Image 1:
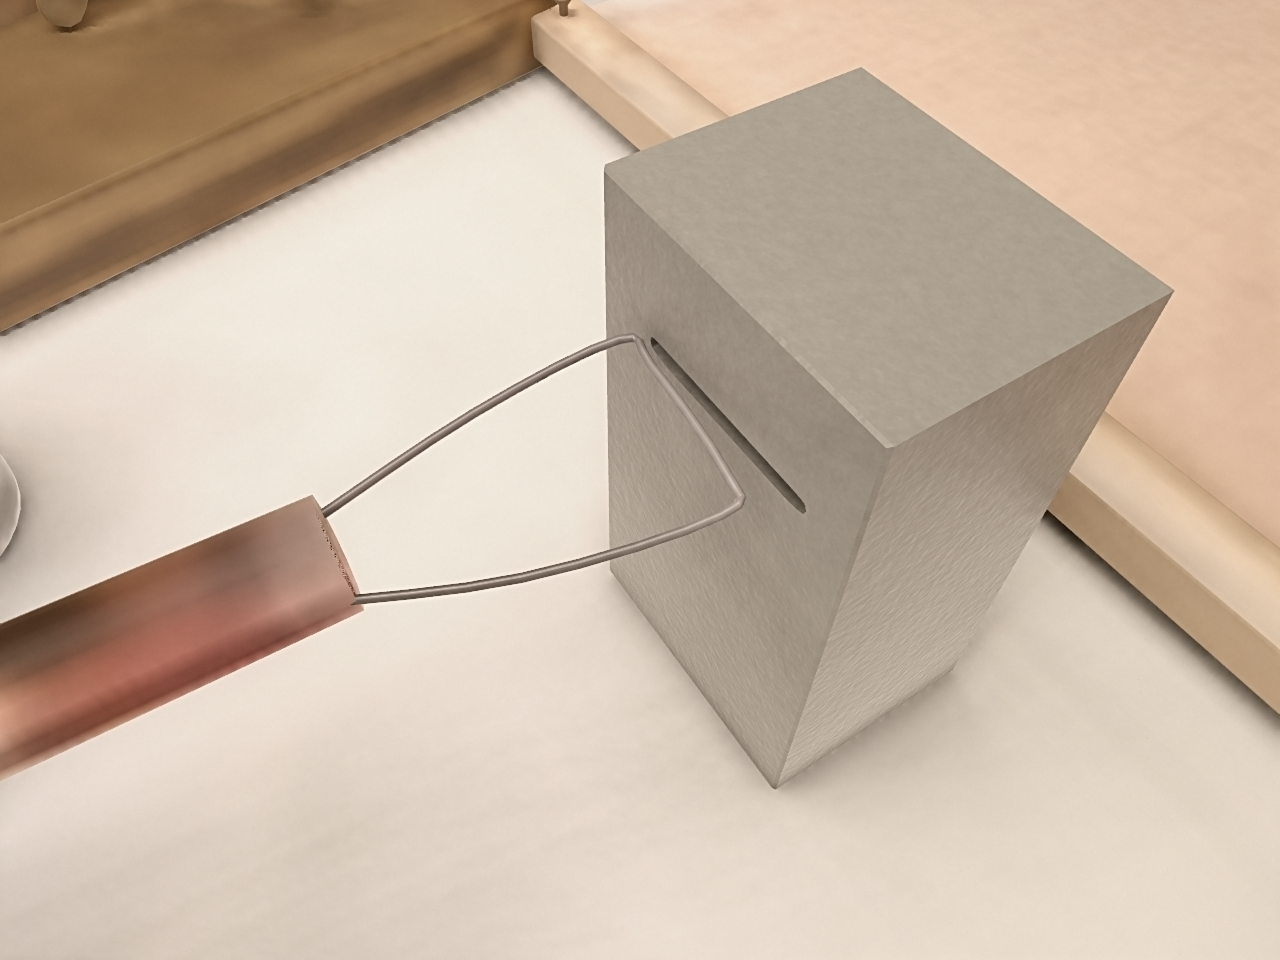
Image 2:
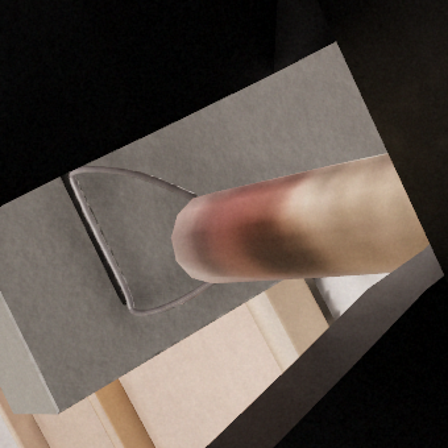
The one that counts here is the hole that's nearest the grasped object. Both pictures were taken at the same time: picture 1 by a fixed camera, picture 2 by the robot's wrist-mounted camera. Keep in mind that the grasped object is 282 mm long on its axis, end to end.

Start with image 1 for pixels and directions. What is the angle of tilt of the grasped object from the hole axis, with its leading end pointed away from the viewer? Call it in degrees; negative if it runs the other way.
-8

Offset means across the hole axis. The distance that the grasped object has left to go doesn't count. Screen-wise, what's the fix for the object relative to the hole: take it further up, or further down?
Take it further down on the screen.

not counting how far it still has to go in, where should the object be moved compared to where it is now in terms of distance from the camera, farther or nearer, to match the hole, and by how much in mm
nearer, 1.3 mm

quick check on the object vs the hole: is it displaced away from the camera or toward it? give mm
away from the camera, 1.3 mm

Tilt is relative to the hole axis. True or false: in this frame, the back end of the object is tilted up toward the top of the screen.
True

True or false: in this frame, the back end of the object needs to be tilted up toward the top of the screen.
False
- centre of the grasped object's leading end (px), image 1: (692,408)
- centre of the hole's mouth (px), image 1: (722,421)
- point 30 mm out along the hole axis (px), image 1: (539,514)
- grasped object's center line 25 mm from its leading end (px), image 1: (532,480)
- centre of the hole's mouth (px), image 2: (93,229)
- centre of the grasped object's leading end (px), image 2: (100,244)
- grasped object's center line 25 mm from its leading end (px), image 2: (148,237)
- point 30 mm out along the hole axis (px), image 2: (131,210)
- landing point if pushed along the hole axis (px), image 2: (97,246)
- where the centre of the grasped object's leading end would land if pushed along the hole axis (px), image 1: (708,401)

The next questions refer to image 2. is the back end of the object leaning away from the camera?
yes
